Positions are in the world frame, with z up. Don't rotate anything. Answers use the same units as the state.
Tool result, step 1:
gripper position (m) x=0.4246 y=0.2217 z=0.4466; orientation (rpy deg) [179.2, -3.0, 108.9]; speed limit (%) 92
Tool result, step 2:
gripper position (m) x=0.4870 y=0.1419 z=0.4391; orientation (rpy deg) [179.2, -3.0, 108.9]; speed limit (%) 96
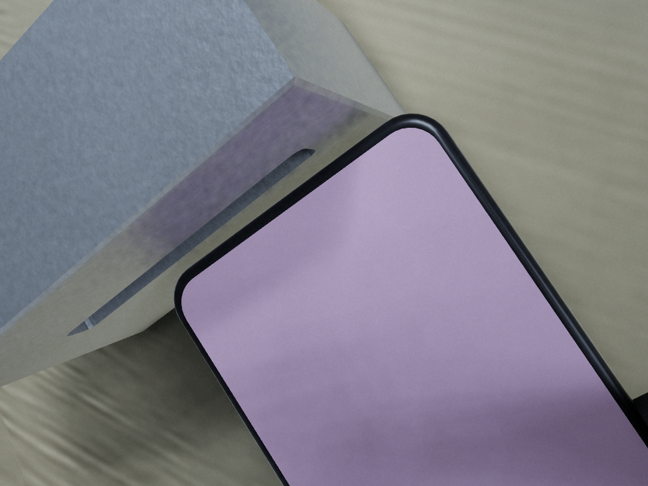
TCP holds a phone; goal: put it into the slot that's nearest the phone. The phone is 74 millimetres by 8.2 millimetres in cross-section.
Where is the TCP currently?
x=0.4870 y=0.1419 z=0.4391
